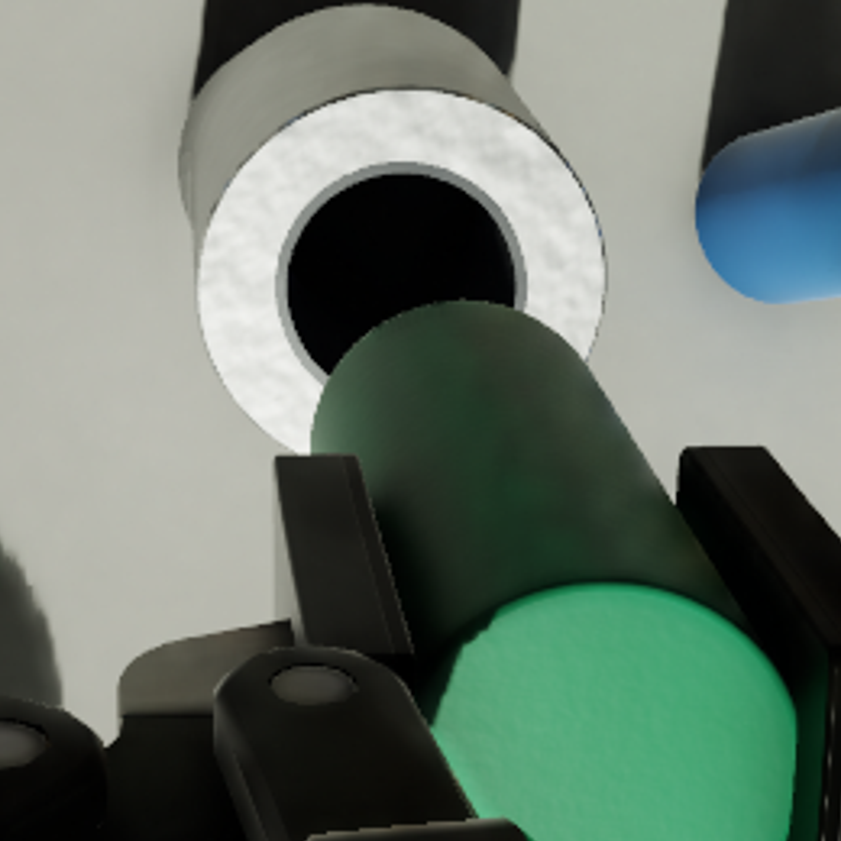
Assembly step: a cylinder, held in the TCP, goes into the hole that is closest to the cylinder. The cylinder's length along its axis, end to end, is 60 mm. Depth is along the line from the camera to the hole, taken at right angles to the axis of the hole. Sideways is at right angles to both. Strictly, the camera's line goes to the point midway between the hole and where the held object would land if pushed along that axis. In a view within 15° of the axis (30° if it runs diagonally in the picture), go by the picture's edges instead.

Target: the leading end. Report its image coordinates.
(458, 445)

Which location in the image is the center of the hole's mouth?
(401, 288)

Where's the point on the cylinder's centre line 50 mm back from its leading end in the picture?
(561, 694)

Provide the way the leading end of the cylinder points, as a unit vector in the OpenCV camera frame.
[-0.02, -0.25, 0.97]

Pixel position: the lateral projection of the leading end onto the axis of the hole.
(481, 513)

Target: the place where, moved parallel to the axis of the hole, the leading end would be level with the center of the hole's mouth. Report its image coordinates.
(384, 236)

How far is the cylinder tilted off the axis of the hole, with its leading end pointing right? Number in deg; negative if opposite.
-1

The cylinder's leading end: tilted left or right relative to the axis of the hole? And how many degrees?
left, 1°

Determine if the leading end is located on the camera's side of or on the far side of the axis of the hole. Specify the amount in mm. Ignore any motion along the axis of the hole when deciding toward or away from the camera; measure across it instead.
camera's side, 7.4 mm
